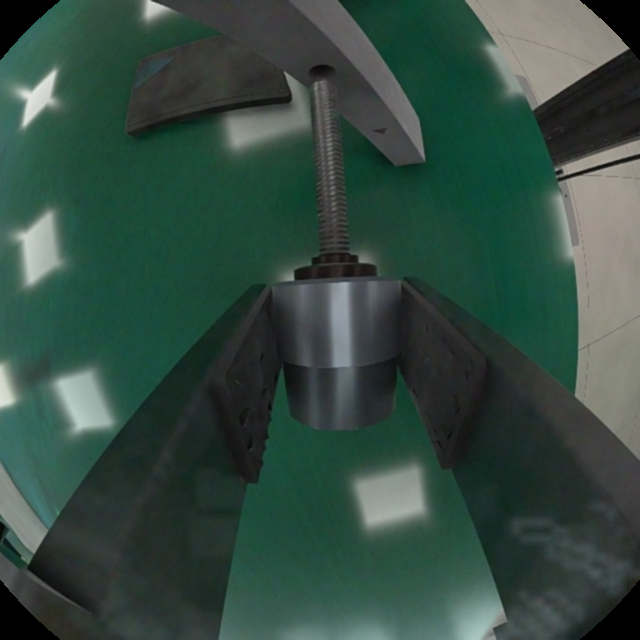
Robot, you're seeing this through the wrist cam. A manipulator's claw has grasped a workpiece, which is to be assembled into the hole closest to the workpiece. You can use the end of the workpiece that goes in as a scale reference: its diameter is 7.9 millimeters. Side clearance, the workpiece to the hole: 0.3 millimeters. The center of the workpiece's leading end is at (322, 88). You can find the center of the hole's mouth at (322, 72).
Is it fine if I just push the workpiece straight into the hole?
Not yet. Swing the workpiece's tail end 3.5° away from the camera, pivoting on its leading end. Move the workpiece 3.3 mm away from the camera. Then push it straight in.
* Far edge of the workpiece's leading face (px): (323, 96)
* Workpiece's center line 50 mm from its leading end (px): (334, 247)
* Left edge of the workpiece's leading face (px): (309, 89)
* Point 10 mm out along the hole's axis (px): (323, 95)
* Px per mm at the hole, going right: 3.2
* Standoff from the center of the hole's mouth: 9.6 mm
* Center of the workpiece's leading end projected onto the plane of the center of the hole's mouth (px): (321, 66)
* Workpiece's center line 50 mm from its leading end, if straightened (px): (332, 248)
